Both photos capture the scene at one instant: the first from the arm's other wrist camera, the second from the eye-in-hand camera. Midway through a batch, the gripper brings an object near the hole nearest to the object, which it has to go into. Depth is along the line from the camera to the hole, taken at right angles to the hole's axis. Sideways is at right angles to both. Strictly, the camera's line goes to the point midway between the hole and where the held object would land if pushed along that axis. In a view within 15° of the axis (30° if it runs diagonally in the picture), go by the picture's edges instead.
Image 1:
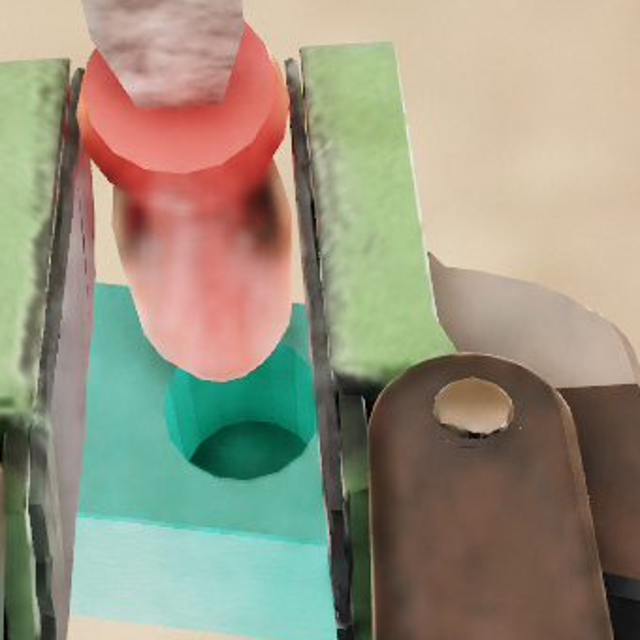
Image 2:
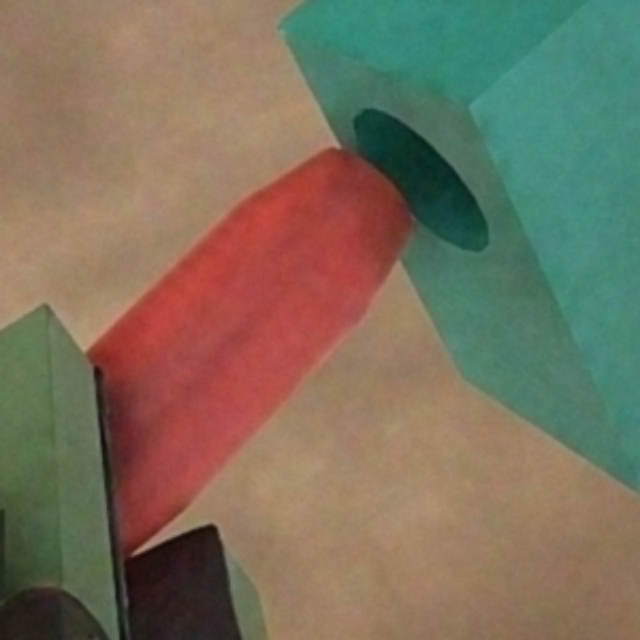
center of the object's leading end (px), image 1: (219,328)
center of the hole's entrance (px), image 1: (242,404)
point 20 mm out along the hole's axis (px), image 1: (231,323)
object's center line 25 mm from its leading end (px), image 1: (206,252)
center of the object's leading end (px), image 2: (363,194)
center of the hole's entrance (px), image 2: (419,180)
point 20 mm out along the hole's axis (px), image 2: (258,321)
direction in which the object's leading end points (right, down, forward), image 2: [0.70, -0.62, 0.37]
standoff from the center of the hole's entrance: 0.0023 m
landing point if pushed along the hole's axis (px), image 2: (380,179)
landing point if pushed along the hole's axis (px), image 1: (221,337)
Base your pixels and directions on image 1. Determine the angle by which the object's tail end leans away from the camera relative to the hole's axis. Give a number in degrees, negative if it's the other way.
-9
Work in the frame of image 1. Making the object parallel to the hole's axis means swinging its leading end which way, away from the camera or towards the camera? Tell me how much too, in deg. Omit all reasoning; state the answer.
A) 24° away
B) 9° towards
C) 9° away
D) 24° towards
B
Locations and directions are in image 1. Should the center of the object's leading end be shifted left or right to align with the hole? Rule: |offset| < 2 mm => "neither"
neither
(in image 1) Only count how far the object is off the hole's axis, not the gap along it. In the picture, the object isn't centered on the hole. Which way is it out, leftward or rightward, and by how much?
Leftward, 1.3 mm
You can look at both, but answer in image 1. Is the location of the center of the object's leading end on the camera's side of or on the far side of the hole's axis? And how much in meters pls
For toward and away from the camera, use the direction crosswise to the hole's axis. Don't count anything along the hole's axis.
0.0082 m to the far side
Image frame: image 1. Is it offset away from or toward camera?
Away
